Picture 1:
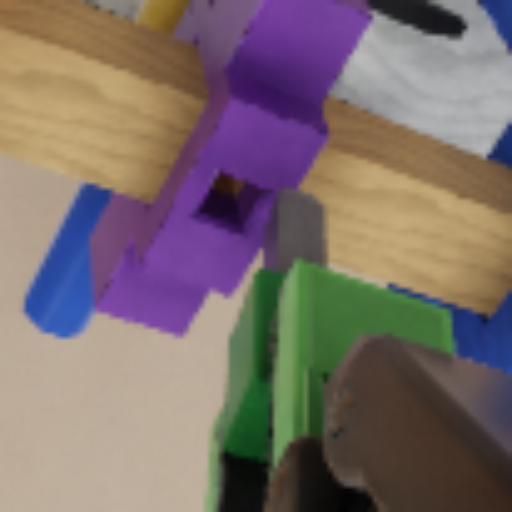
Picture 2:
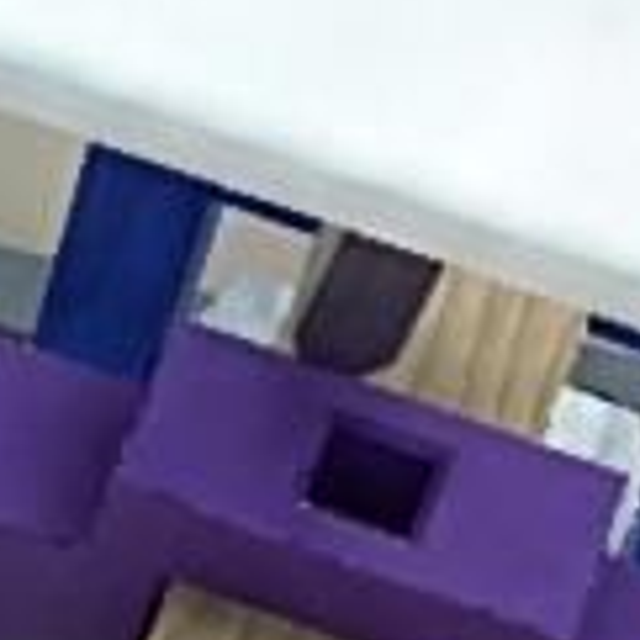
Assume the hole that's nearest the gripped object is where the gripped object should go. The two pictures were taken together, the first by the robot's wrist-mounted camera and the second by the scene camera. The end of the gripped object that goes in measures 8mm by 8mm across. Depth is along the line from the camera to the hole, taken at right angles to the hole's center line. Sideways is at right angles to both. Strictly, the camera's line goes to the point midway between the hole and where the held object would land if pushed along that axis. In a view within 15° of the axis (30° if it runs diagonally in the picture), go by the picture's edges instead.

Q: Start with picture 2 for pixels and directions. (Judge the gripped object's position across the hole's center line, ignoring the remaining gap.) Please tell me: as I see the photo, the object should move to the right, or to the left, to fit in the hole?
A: To the right
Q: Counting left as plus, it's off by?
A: 6 mm
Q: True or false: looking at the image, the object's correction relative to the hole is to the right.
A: True
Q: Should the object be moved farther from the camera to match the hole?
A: No
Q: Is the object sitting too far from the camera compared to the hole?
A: Yes
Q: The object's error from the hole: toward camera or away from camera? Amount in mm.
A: Away from camera, 8 mm.
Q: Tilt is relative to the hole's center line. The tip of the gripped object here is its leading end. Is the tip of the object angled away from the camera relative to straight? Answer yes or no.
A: yes
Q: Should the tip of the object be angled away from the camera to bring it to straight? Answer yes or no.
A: no
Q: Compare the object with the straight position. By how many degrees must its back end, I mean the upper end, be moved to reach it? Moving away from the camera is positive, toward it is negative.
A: +8.1°
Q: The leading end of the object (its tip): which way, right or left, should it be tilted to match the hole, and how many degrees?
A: Right, 4.2°
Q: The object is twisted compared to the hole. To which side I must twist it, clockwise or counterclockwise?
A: Clockwise
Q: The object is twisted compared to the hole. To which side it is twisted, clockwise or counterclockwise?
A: Counterclockwise
